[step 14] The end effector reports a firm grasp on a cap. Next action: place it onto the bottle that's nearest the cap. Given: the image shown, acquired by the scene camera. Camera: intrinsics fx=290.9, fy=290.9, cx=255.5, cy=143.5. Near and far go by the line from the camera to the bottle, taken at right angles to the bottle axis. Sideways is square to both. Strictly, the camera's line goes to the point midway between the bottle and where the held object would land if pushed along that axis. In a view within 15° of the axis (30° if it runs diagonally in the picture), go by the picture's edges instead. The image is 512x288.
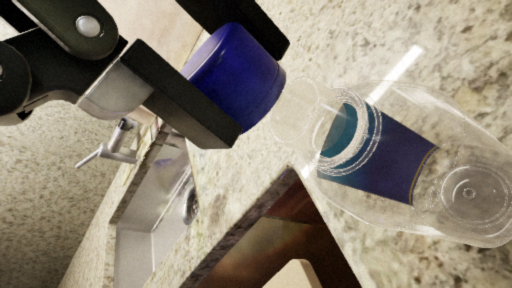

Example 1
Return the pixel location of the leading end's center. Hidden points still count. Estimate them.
(252, 102)
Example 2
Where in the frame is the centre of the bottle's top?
(292, 110)
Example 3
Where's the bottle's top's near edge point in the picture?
(315, 120)
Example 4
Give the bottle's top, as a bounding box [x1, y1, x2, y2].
[269, 76, 320, 144]
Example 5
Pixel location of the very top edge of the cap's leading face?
(280, 68)
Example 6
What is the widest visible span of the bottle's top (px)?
73
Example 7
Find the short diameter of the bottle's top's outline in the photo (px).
45
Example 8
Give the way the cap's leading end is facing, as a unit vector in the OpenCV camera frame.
[0.68, 0.56, 0.47]
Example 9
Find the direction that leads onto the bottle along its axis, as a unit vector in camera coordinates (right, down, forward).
[0.78, 0.27, 0.56]
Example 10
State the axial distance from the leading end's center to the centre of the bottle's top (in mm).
12.7
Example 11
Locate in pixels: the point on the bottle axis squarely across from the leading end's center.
(265, 97)
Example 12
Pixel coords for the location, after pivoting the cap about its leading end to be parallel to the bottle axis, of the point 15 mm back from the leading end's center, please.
(215, 85)
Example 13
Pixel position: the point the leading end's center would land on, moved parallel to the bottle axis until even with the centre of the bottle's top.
(279, 114)
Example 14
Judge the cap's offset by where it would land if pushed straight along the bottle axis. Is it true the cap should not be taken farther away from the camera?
Yes
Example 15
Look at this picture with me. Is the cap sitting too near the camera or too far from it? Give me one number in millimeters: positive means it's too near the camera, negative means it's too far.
-6.2 mm
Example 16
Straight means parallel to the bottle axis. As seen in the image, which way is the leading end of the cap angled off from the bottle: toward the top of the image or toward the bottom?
bottom
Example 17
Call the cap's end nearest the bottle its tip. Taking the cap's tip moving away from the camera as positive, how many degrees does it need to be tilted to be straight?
8°
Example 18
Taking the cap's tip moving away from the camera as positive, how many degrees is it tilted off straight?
-8°
